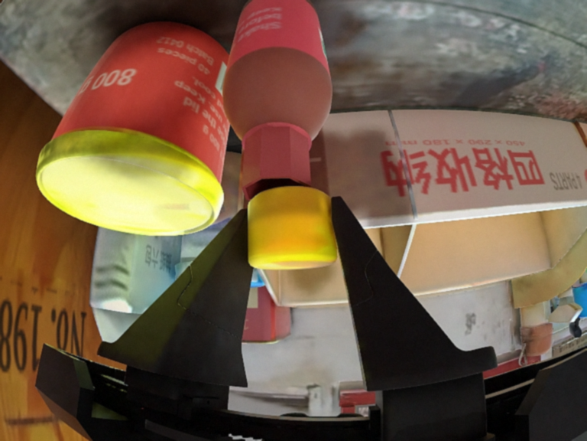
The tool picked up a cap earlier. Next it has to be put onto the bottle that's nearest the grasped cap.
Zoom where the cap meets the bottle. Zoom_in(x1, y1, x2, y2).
zoom_in(220, 150, 370, 300)
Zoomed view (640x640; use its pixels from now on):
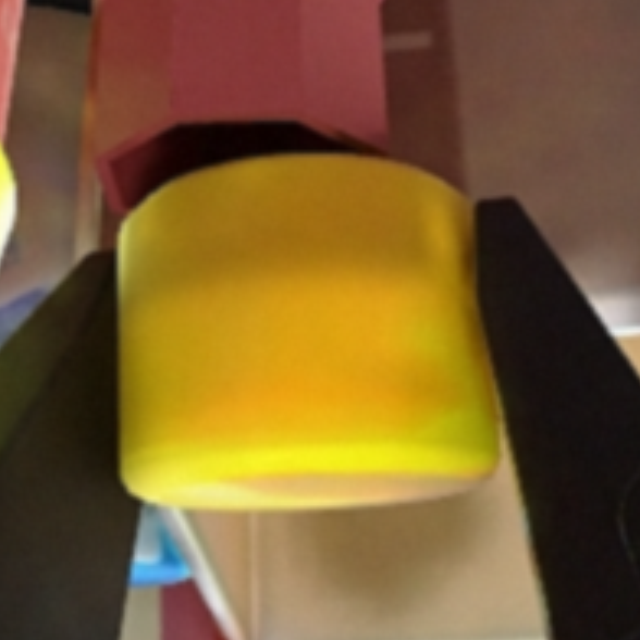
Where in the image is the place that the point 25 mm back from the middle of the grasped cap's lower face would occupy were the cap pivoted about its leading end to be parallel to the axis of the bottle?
x=306, y=476
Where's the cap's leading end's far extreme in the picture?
x=296, y=269
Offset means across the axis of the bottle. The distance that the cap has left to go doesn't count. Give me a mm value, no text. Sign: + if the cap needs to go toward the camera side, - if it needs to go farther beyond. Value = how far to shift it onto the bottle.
2.6
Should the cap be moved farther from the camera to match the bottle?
No
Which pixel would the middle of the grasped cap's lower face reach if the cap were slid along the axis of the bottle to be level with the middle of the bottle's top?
x=298, y=193
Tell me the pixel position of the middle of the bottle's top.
x=241, y=182
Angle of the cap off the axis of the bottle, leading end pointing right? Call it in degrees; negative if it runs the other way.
-1
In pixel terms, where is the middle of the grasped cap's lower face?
x=299, y=216
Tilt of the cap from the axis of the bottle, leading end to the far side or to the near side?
Near side
